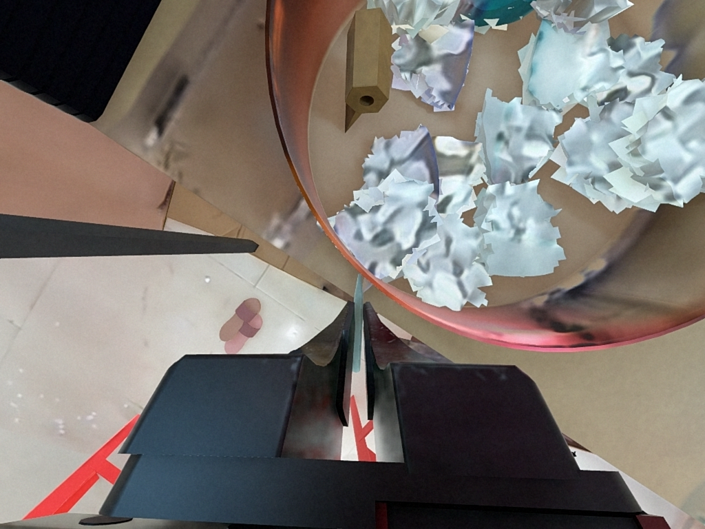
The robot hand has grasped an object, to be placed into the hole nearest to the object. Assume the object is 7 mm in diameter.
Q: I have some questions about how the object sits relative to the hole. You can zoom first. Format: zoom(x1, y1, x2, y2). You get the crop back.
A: zoom(230, 60, 560, 390)
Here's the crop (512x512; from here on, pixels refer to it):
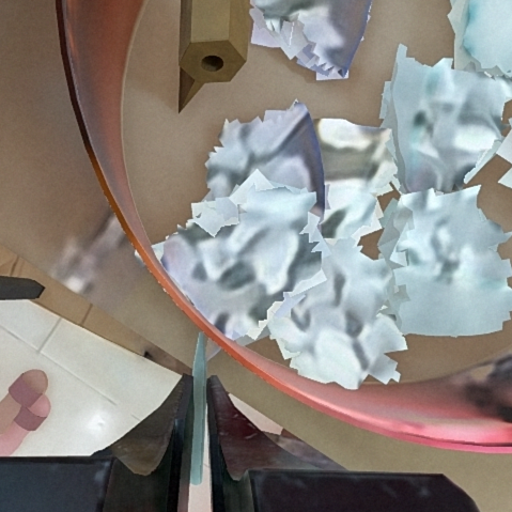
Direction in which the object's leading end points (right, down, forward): [0.03, -0.95, -0.32]
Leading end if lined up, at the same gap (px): (200, 331)
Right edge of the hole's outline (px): (223, 63)
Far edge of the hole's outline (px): (211, 71)
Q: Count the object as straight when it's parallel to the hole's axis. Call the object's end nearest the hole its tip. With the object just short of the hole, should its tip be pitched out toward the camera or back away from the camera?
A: Back away from the camera
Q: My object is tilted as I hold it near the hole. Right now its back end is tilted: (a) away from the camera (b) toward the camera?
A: a
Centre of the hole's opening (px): (212, 63)
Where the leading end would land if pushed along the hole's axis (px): (213, 59)
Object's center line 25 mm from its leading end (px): (199, 384)
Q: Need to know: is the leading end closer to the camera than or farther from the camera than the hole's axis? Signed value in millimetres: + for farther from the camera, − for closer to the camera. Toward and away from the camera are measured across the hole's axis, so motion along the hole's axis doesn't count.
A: -3
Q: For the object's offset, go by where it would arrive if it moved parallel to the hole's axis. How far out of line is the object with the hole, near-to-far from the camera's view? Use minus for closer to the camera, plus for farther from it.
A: -3 mm
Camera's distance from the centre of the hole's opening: 16.8 cm
